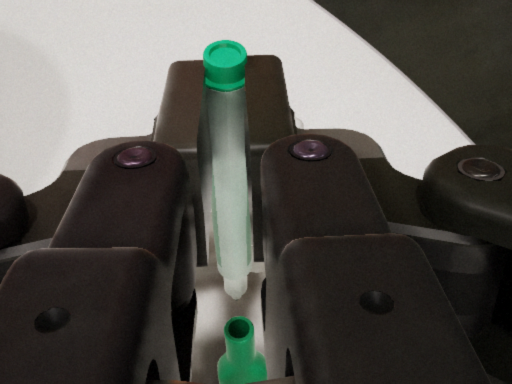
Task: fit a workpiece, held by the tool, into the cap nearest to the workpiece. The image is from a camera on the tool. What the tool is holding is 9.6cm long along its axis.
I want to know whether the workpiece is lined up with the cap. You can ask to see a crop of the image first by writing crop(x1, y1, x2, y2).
crop(180, 210, 330, 360)
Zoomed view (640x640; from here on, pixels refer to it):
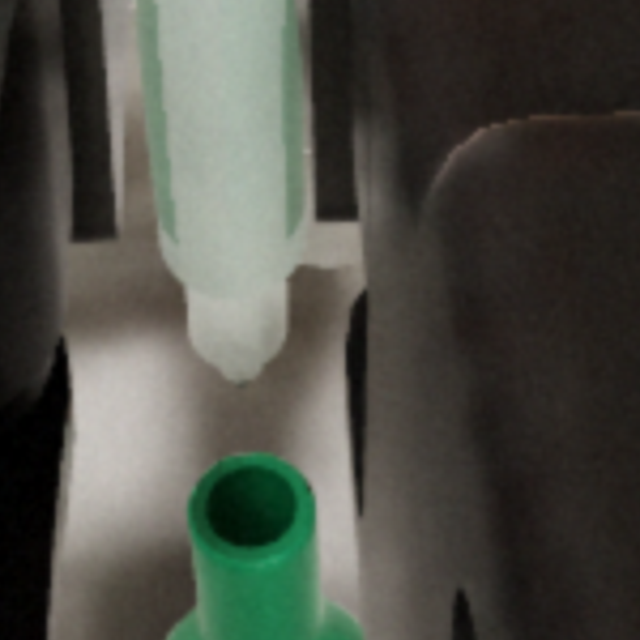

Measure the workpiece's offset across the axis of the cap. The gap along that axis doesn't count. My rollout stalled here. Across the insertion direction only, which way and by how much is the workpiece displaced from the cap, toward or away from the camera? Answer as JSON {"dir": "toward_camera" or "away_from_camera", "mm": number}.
{"dir": "away_from_camera", "mm": 2}

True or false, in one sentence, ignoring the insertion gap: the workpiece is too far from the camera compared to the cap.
True, it is too far from the camera.

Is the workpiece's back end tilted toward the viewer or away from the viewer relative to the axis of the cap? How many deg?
toward, 6°

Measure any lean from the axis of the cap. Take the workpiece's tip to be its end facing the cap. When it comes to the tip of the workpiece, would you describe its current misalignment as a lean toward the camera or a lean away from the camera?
Away

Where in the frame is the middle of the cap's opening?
(251, 506)

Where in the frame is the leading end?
(241, 381)

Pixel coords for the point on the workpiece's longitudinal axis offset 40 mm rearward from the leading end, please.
(225, 80)

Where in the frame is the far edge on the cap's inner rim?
(247, 466)

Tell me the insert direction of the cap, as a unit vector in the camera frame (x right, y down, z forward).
[0.03, 0.69, 0.73]

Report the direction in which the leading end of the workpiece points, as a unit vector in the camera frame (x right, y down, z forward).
[0.00, 0.61, 0.79]

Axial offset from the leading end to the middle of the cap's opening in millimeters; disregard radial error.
15 mm

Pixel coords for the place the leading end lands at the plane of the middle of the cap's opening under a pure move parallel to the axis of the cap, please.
(250, 487)

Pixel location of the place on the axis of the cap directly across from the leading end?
(241, 401)

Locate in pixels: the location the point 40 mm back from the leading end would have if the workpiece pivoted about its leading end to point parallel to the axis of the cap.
(208, 30)
